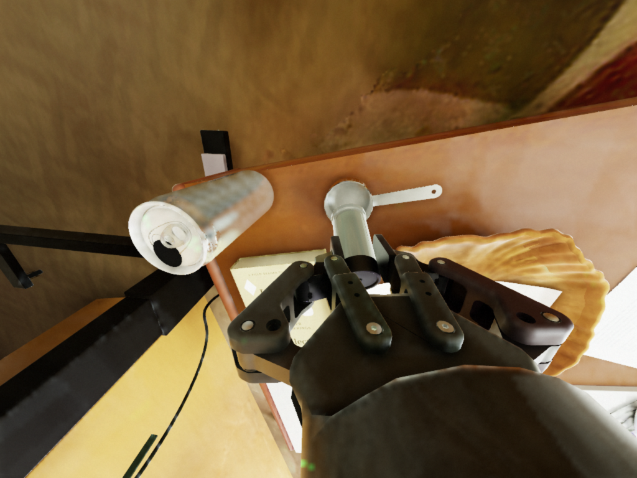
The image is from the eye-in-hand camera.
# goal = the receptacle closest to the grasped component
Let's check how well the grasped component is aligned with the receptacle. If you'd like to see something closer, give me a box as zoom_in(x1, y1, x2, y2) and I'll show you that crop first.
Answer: zoom_in(290, 150, 430, 290)
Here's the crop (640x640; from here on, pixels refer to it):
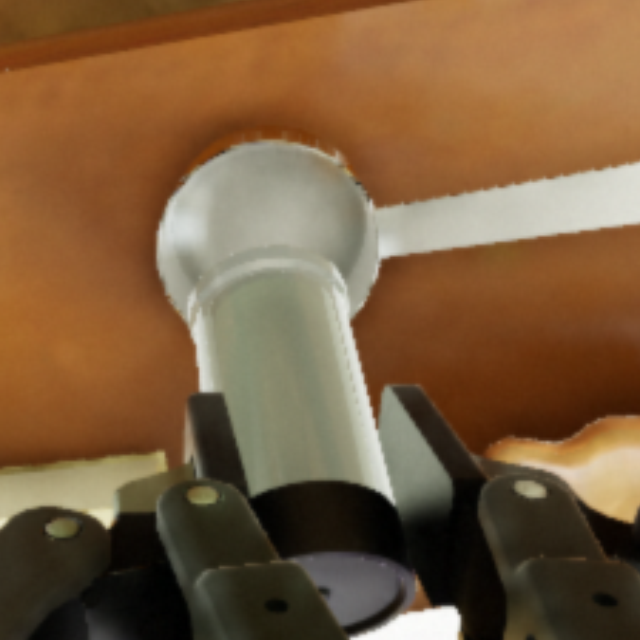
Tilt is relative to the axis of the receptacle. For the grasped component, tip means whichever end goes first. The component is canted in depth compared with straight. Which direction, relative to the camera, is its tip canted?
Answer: Toward the camera
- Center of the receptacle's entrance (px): (267, 253)
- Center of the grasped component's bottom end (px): (266, 304)
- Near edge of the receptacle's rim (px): (269, 143)
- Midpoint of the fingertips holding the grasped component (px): (298, 436)
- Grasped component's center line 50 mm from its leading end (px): (301, 501)
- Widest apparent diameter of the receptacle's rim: 218 px
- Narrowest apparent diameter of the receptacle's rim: 208 px
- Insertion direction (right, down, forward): [0.13, -0.42, 0.90]
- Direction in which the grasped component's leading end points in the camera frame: [-0.03, -0.76, 0.65]
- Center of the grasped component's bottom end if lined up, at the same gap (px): (266, 304)
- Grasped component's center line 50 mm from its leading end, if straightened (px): (264, 405)
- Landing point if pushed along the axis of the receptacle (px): (267, 253)
